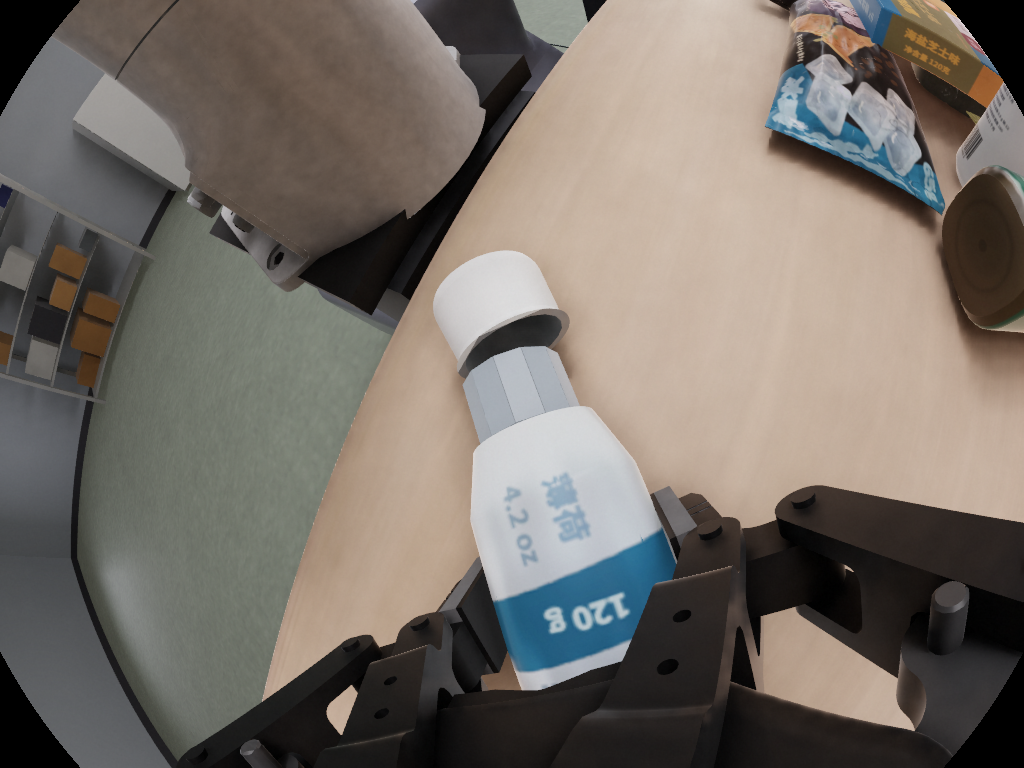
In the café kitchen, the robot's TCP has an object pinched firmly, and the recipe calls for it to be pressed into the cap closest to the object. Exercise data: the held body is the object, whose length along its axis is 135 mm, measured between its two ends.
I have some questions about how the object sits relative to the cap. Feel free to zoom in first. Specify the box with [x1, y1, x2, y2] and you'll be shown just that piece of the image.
[300, 258, 810, 768]
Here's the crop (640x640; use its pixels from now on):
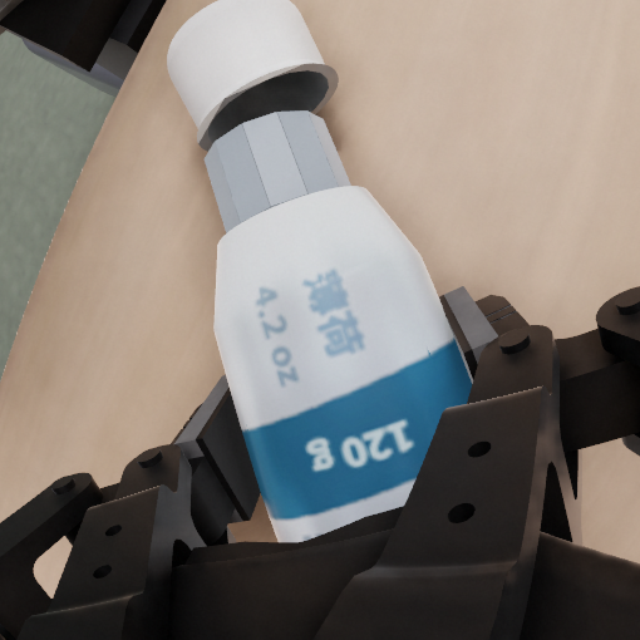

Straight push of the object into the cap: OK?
Not yet. Tilt the object's tail end 6° right and 5° to the far side, pivoting on its leading end. Shift the object 5 mm right and 3 mm to the near side. Then guide it straight in.

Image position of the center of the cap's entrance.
(269, 112)

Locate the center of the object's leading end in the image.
(265, 145)

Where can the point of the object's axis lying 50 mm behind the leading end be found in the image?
(332, 332)

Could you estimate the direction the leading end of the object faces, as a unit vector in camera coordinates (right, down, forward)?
[-0.31, -0.86, 0.41]

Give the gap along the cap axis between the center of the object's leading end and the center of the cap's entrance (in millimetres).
7 mm

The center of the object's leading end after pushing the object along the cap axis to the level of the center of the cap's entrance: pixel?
(255, 124)

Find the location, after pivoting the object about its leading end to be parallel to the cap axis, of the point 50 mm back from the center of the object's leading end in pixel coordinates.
(353, 324)
